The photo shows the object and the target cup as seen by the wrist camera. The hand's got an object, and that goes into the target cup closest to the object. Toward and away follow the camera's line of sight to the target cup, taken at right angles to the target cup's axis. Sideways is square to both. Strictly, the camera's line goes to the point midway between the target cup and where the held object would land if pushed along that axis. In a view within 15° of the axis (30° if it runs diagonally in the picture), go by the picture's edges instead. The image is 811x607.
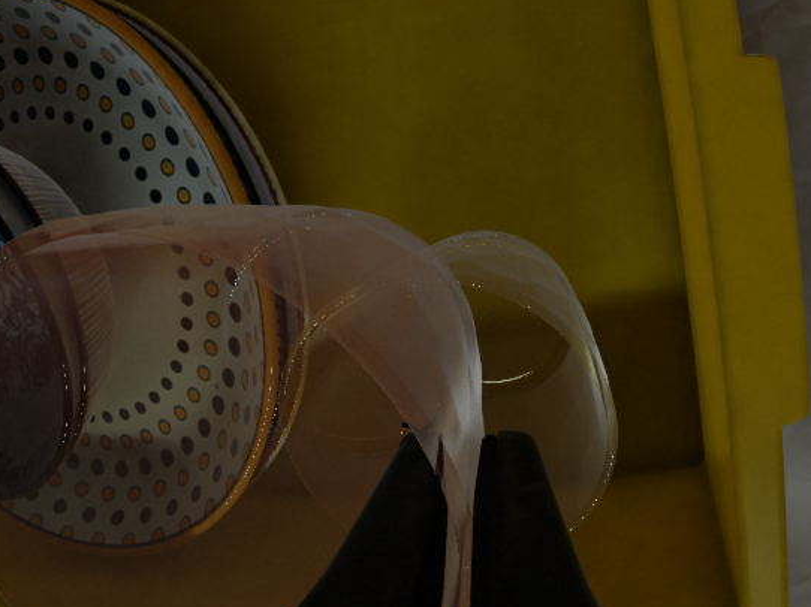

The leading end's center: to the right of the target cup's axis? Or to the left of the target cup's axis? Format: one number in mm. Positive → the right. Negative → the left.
-31.3
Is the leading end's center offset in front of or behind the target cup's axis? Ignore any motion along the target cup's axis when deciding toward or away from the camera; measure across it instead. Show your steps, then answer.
Leading end at (346, 337), target cup at (441, 436)
Gap along the axis ≈ 2.4 mm
Pushed straight in, it lands at (349, 334)
Its miss has a component of 43.1 px toward the viewer
Scale that way ≈ 3.58 px/mm
Offset = 43.1 / 3.58 = 12.0 mm
=> In front
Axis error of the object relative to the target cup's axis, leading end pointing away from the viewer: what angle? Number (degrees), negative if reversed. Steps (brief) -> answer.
Leading end at (346, 337)
50 mm back along its center line: (266, 418)
If it were straight, that would be at (264, 433)
The difference has a component of 13.4 px toward the viewer
At about 4.41 px/mm, that's 13.4 / 4.41 = 3.0 mm
Its back end leans asin(3.0 / 50) = 3° that way, so its leading end points away from the viewer
=> 3
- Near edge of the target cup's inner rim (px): (522, 305)
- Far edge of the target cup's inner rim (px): (374, 542)
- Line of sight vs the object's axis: 25 degrees
